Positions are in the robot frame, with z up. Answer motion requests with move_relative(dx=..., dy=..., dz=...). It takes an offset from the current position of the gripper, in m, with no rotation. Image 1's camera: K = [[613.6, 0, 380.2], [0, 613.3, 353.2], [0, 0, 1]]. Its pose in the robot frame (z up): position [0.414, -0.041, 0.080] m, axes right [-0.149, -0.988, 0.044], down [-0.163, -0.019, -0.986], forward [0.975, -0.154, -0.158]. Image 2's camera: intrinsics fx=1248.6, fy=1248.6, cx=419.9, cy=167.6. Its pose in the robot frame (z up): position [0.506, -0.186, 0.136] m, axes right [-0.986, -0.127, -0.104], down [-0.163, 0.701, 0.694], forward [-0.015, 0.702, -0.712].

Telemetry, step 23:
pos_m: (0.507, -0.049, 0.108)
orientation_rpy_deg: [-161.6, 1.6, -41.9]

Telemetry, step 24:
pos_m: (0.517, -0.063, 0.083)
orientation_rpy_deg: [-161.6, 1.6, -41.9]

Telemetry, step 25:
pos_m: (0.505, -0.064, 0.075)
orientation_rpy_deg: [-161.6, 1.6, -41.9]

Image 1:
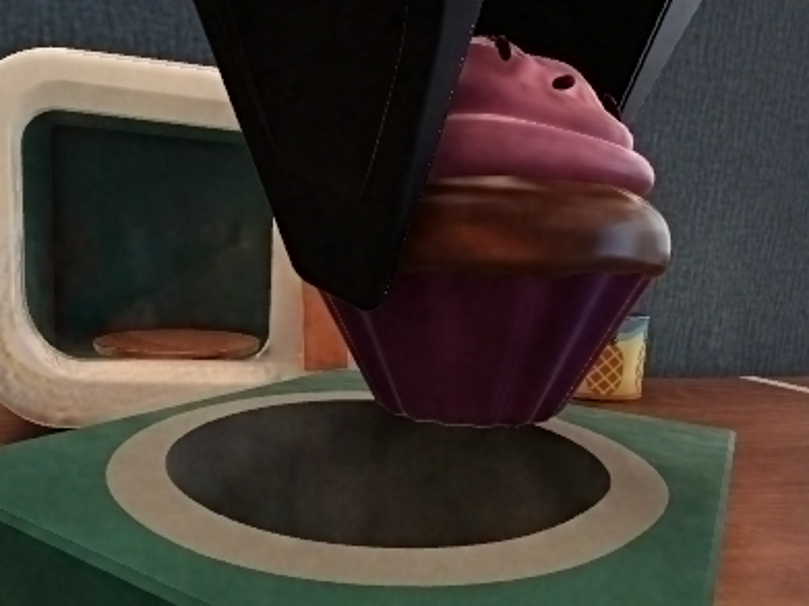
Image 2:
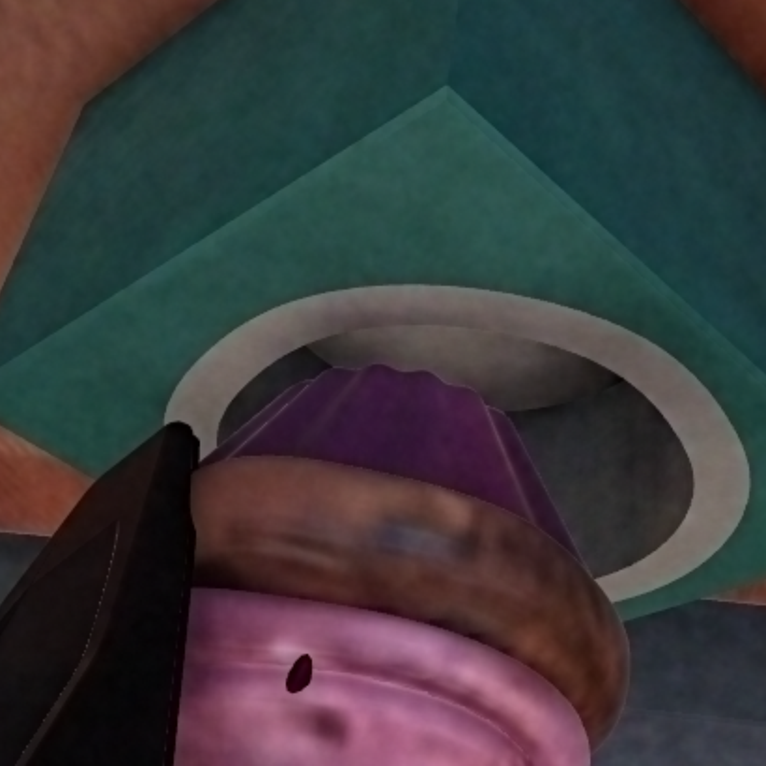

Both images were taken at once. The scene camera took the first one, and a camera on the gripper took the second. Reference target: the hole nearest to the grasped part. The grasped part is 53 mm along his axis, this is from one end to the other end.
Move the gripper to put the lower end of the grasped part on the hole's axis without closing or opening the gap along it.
move_relative(dx=-0.008, dy=0.013, dz=0.000)
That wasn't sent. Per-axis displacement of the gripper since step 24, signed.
(-0.012, -0.001, -0.008)
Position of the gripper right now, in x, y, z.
(0.505, -0.064, 0.075)
